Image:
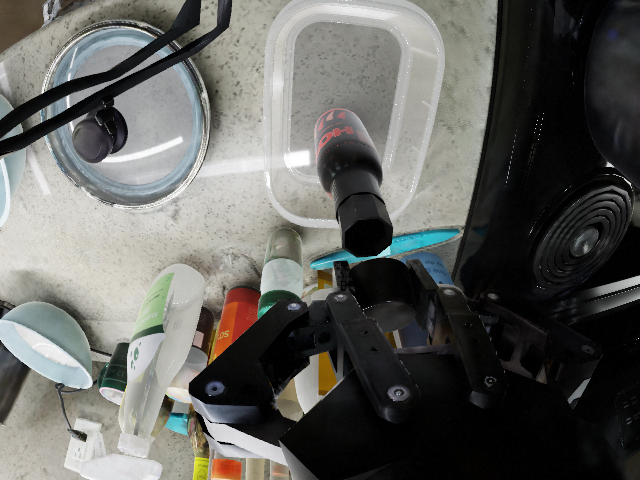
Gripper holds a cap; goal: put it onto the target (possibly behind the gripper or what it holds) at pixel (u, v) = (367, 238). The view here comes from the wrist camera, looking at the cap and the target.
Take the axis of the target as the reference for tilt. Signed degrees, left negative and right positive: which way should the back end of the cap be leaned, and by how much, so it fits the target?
+2.8°
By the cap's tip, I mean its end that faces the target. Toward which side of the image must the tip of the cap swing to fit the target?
Left
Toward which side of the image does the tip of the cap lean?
Right
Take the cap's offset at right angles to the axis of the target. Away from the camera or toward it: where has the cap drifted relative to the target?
Away from it
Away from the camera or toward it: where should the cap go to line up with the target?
Toward it
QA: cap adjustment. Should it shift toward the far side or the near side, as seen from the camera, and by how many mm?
Near side, 15.5 mm
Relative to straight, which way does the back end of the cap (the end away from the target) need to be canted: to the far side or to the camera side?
Camera side
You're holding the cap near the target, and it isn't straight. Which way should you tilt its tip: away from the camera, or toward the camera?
away
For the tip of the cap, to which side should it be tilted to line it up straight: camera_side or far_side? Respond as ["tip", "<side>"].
["tip", "far_side"]
